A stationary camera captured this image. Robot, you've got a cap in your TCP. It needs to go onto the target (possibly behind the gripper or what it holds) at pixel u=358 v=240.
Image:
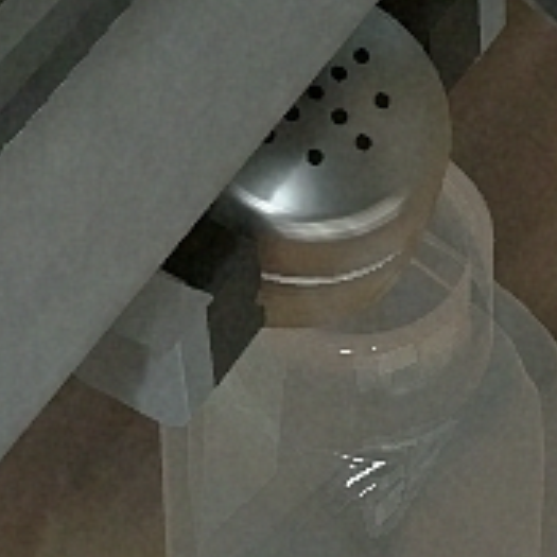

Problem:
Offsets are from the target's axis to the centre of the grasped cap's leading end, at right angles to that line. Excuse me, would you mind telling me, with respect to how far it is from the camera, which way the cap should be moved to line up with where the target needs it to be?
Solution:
Farther from the camera
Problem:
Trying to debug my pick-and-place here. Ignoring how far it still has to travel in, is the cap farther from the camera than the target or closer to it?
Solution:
Closer
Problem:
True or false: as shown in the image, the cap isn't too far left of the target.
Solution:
False
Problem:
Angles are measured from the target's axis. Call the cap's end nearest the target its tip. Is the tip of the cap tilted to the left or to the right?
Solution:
The tip is tilted to the left.
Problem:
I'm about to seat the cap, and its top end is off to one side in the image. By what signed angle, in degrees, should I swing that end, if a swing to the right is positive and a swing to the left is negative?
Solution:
-12.1°
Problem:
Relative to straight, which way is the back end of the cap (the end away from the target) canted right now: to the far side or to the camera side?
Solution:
Camera side
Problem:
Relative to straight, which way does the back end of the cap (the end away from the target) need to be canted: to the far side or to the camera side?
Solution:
Far side
